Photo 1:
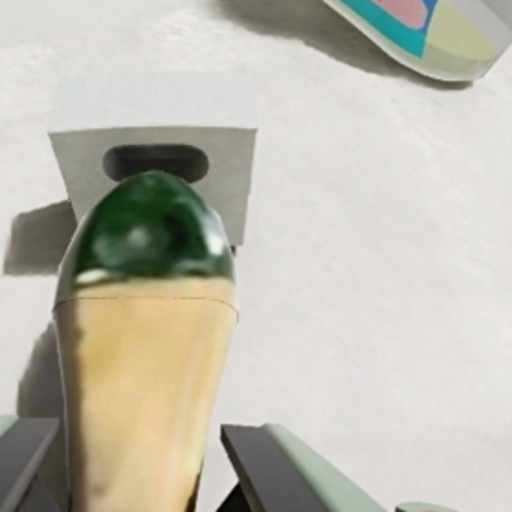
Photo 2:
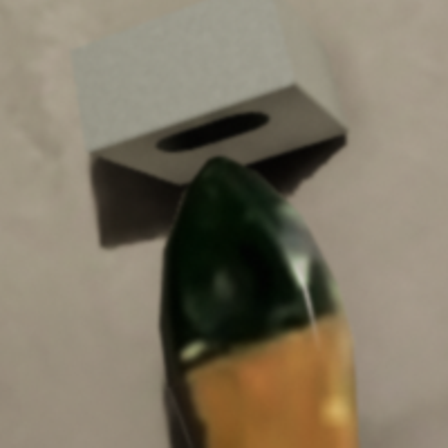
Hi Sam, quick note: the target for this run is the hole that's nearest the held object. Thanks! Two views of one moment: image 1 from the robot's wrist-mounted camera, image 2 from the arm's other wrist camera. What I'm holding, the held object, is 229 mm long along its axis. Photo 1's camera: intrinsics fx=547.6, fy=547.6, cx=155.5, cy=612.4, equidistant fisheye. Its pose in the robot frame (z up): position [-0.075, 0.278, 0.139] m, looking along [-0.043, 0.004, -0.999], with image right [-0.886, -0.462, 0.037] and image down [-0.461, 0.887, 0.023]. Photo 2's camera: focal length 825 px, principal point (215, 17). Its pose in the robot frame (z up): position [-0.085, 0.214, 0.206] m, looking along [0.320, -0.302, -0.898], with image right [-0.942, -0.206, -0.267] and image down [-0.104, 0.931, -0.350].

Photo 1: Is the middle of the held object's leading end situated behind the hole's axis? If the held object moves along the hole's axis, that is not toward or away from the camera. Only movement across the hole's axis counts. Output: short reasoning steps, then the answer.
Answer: Photo 1: leading end at (155, 175), hole at (155, 164)
Photo 2: leading end at (216, 159), hole at (212, 132)
Let g be the gap along the axis, d the offset away from photo 1's camera, and s the offset to the right in photo 1
s ≈ 0.2 mm
In photo 1 it looks 2.7 mm out along the axis: 0.7 g + 0.71 d = 2.7
In photo 2 it looks 5.6 mm out along the axis: 0.96 g + 0.28 d - 0.06 s = 5.6
Solving: g = 6.6 mm, d = -2.8 mm
Answer: No
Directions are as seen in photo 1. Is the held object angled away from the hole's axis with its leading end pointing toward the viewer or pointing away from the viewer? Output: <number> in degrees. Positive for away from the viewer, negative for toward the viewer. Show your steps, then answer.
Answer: Leading end at (155, 175)
50 mm back along its center line: (141, 352)
If it were straight, that would be at (143, 354)
The difference has a component of 1.4 px toward the viewer
At about 2.15 px/mm, that's 1.4 / 2.15 = 0.7 mm
Its rear end leans asin(0.7 / 50) = 1° that way, so its leading end points away from the viewer
Answer: 1
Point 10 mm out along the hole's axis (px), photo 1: (153, 192)
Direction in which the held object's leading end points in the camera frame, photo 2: [-0.20, -0.89, 0.42]
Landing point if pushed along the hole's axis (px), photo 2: (210, 129)
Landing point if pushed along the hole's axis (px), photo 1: (156, 157)
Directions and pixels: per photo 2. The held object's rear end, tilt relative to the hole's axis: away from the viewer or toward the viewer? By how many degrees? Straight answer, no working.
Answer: Toward, 1°
